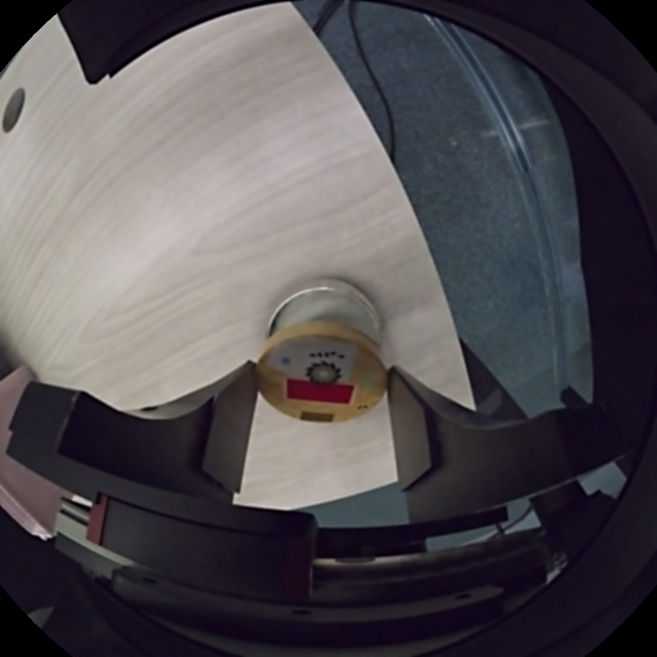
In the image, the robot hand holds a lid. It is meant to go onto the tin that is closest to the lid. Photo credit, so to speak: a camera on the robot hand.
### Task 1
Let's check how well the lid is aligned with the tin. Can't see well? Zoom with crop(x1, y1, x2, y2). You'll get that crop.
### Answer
crop(200, 240, 460, 500)
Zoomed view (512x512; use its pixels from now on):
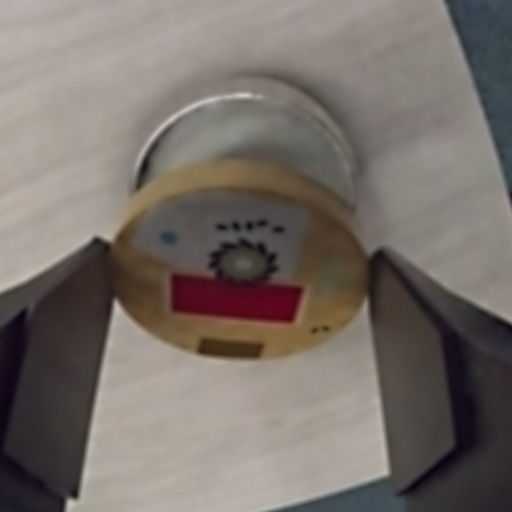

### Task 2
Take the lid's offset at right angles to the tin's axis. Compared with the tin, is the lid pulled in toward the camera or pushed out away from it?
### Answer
Pushed out

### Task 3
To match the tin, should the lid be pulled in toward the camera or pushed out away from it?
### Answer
Pulled in

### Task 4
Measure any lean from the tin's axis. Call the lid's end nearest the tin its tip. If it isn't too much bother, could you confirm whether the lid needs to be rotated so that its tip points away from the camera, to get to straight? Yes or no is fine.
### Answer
Yes

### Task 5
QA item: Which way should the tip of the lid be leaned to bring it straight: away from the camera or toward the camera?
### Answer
The tip should be leaned 14° away from the camera.

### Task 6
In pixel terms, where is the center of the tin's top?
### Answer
(242, 204)

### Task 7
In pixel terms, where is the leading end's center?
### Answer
(239, 263)

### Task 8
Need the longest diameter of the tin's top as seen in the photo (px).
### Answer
229 px

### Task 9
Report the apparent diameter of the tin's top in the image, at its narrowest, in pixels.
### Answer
203 px

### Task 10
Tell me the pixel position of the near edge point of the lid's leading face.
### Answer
(242, 158)

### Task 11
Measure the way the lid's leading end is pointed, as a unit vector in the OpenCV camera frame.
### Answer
[0.03, -0.61, 0.79]

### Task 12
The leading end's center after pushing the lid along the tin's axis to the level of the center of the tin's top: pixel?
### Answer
(240, 234)
